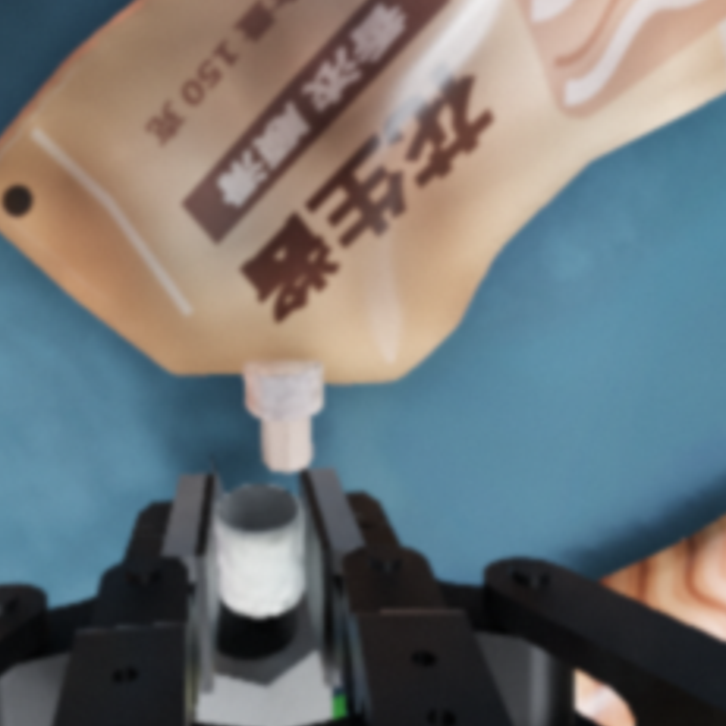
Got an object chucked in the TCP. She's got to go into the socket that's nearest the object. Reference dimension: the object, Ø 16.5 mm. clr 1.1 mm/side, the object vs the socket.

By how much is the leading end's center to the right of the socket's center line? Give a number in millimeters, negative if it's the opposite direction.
2.4
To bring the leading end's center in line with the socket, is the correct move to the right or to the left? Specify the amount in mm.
2.4 mm left
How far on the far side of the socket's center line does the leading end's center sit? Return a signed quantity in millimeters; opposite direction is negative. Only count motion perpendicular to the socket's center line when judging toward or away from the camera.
-1.8
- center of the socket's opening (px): (251, 622)
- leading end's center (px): (261, 589)
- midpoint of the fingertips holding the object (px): (260, 535)
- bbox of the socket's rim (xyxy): [203, 589, 298, 659]
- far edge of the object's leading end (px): (259, 559)
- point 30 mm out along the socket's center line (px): (242, 495)
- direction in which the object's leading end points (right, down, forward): [0.03, 0.92, 0.40]
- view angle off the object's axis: 46.9°
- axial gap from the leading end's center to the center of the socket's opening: 9.7 mm
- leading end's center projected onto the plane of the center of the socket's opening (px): (263, 628)
